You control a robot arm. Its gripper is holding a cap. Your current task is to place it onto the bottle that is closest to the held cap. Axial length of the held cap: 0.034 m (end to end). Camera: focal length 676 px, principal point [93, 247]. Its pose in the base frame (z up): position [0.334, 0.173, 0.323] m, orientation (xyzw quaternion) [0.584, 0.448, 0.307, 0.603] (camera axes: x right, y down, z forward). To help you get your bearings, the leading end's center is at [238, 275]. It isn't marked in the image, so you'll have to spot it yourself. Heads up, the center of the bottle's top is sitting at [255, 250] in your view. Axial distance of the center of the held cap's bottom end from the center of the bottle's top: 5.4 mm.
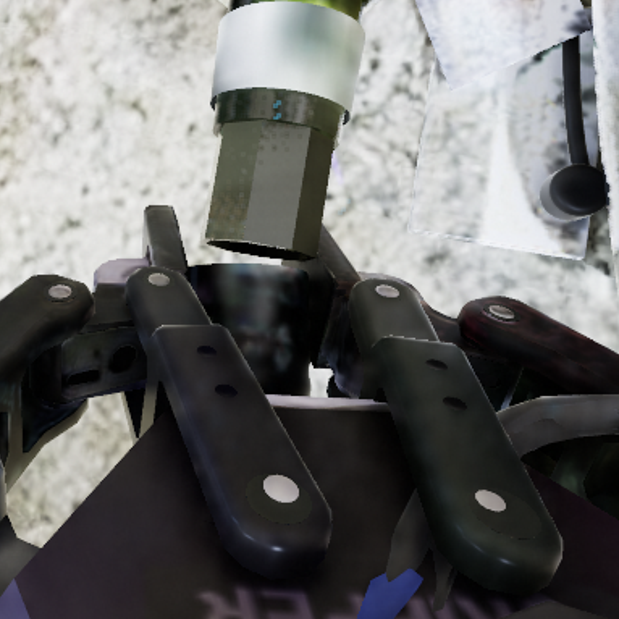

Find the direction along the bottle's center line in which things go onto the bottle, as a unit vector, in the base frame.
[0.00, 0.00, -1.00]
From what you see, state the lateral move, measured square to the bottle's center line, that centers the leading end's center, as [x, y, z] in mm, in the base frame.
[-7.4, 4.5, 0.0]
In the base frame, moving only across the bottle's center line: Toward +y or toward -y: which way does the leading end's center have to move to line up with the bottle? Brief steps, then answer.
Move to the right ≈ 2.8 mm, along [0.22, 0.98, 0.00]
Move away from the viewer ≈ -8.2 mm, along [0.98, -0.22, 0.00]
y: 2.8 × 0.98 + -8.2 × -0.22 = 4.5 mm
Answer: +y
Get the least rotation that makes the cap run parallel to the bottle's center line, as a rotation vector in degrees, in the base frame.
[10, 3, 0]
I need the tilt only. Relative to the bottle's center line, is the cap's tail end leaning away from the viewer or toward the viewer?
Toward
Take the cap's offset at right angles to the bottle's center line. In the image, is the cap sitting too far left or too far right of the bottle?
Left
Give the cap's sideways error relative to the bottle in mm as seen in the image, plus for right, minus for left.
-2.8 mm
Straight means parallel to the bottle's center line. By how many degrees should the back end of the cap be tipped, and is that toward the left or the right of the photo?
9°, toward the left.
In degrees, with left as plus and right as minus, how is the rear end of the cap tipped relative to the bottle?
-9°
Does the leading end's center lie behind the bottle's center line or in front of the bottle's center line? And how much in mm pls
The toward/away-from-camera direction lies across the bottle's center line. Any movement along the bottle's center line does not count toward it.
Unclear from this view: probably between 2.0 mm behind and 14.0 mm behind. A closer look or another angle would help.
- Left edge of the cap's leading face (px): [171, 274]
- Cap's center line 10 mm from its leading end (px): [238, 318]
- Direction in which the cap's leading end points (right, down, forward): [0.04, -0.98, 0.20]
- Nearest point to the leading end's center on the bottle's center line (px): [251, 274]
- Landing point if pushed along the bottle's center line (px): [242, 252]
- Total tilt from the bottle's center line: 11°
